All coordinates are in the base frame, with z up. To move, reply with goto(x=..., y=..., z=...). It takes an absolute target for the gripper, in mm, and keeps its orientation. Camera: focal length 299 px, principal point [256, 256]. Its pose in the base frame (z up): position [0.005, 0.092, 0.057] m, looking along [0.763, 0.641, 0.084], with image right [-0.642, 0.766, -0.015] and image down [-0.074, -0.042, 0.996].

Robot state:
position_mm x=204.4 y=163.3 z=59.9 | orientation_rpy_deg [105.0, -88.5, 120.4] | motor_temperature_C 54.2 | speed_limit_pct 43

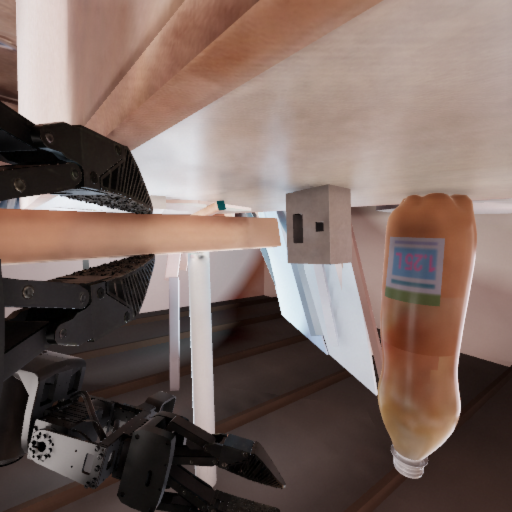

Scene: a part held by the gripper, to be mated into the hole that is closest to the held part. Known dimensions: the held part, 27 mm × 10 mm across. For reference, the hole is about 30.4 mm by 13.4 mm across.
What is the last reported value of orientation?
[105.0, -88.5, 120.4]
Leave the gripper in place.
goto(x=204.4, y=163.3, z=59.9)
